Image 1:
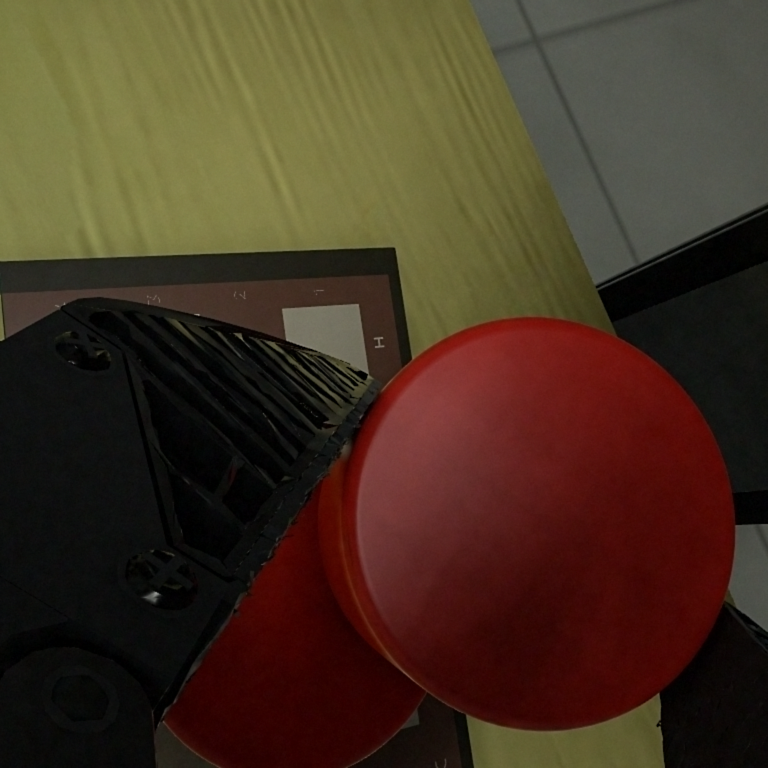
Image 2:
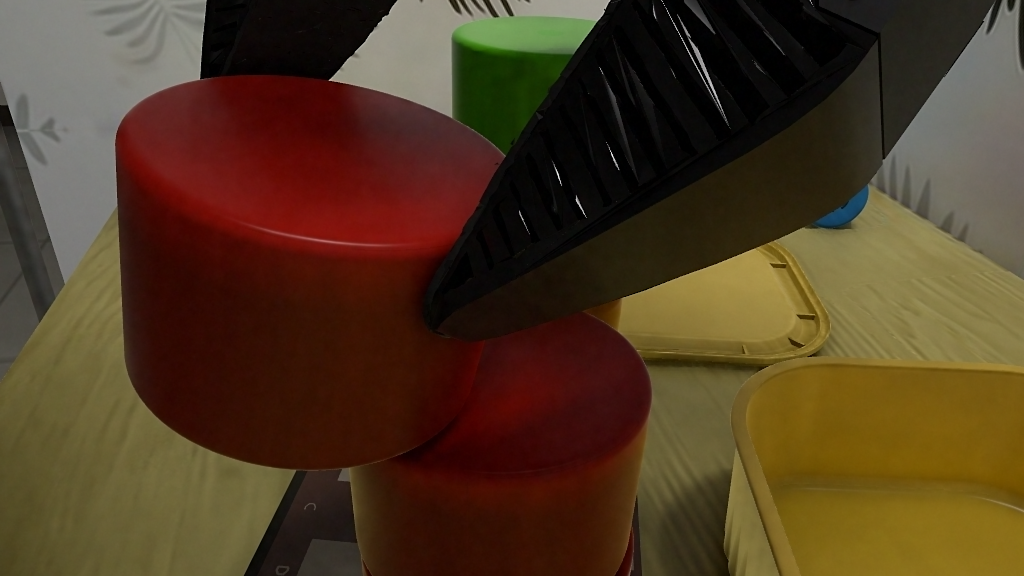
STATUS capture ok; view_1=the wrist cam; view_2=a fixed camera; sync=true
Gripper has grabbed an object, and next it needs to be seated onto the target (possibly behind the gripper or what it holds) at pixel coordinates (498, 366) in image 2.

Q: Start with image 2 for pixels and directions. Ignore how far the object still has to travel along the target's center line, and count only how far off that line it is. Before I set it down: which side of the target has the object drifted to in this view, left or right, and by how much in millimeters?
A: Left, 31 millimeters
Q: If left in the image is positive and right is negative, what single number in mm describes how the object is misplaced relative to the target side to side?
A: +31 mm
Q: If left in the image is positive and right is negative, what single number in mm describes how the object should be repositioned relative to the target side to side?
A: -31 mm
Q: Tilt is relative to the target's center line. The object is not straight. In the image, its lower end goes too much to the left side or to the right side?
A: left
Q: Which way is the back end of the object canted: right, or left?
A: It's canted right.
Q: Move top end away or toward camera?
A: away
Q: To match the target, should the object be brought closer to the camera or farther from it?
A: Farther
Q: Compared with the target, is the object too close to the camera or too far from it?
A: Too close
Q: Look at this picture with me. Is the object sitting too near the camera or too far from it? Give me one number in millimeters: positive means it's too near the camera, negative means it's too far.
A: +2 mm
